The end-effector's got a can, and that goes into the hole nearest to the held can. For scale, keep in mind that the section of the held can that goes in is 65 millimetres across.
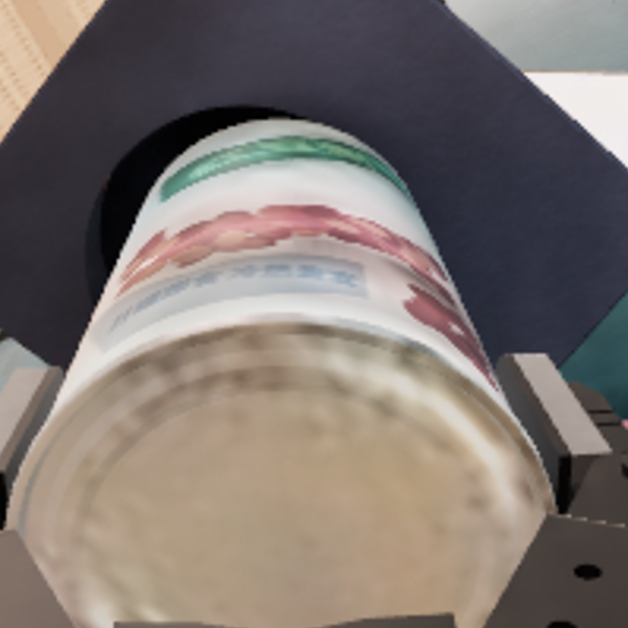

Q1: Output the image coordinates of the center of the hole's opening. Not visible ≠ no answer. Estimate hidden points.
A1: (242, 263)

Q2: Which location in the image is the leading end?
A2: (279, 265)

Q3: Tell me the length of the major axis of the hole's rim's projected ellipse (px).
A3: 316

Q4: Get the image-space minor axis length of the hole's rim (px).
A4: 300

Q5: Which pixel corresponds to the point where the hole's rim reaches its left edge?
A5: (84, 263)

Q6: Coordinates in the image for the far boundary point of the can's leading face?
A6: (279, 399)

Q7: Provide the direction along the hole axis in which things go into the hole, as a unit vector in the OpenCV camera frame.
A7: [-0.03, -0.27, 0.96]

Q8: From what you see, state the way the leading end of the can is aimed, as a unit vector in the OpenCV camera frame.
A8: [-0.02, -0.28, 0.96]

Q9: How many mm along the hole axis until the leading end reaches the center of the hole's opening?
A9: 1 mm

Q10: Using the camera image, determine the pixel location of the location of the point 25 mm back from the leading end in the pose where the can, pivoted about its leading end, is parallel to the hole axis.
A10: (282, 304)

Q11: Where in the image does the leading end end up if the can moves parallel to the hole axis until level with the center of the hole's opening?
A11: (279, 264)

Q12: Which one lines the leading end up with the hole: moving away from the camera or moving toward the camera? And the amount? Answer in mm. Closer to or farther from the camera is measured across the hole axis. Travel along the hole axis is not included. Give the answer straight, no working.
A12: 0 mm

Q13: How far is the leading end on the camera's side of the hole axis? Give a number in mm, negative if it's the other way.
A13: 0

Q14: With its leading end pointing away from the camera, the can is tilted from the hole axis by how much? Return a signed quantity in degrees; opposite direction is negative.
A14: -1

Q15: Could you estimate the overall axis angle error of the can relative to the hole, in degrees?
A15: 1
